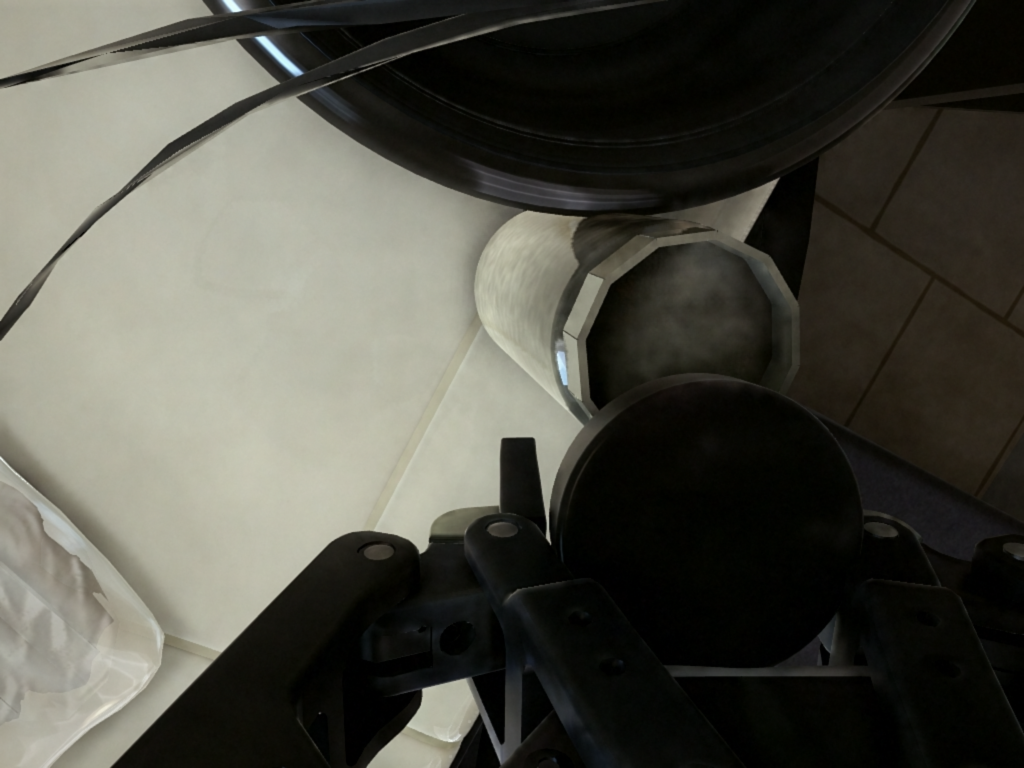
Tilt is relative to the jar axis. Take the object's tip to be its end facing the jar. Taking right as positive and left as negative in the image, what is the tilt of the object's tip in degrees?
9°
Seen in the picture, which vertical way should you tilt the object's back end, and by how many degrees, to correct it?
Down, 7°
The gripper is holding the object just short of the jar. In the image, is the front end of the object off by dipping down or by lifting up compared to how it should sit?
down
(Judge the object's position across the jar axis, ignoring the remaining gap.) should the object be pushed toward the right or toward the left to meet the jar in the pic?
toward the right
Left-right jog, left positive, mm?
-3 mm
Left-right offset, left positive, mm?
3 mm
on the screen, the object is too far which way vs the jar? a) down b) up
a
